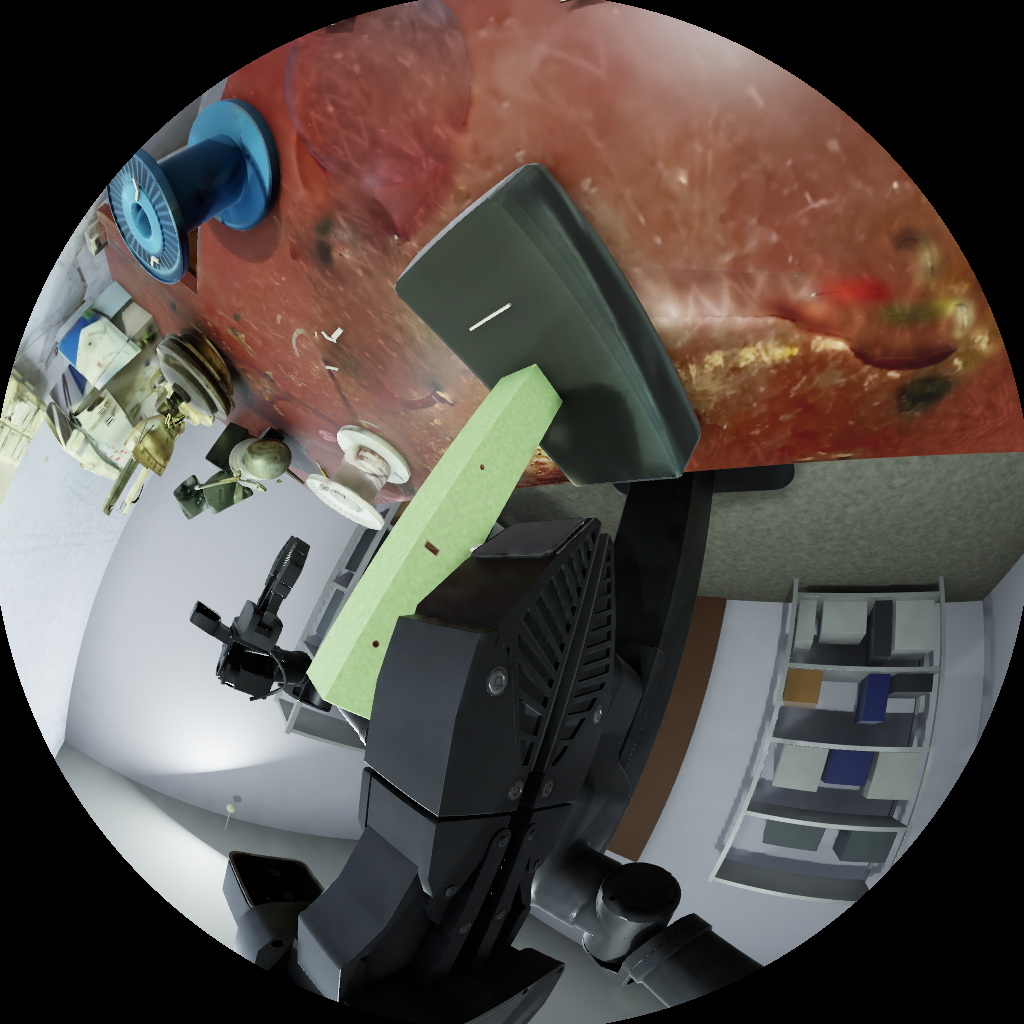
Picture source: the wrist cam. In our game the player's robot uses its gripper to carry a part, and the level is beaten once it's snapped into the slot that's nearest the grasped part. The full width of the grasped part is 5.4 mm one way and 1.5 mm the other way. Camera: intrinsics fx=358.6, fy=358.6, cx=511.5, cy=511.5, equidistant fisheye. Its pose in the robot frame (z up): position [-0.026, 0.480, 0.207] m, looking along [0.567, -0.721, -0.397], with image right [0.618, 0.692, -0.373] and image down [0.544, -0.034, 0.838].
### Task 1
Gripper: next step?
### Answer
Tilt the part's rear end 13° down in the image and 11° toward the camera, pivoting on its leading end. Twist it 7° counterclockwise, as seen from its rear end. Move the part 0.5 mm toward the camera. Then guide it straight in.

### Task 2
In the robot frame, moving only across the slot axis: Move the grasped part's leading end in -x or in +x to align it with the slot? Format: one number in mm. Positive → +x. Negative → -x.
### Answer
-0.6

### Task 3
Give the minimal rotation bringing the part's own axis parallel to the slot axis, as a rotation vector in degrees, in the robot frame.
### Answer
[16, 0, 5]

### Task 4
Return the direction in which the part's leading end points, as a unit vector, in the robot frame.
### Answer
[-0.08, -0.96, 0.28]
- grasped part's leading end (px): x=474, y=552
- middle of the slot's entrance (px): x=431, y=548
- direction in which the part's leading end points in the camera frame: [-0.82, 0.22, 0.53]
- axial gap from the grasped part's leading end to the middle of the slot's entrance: 27.4 mm
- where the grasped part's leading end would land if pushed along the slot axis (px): x=432, y=549
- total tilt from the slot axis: 17°
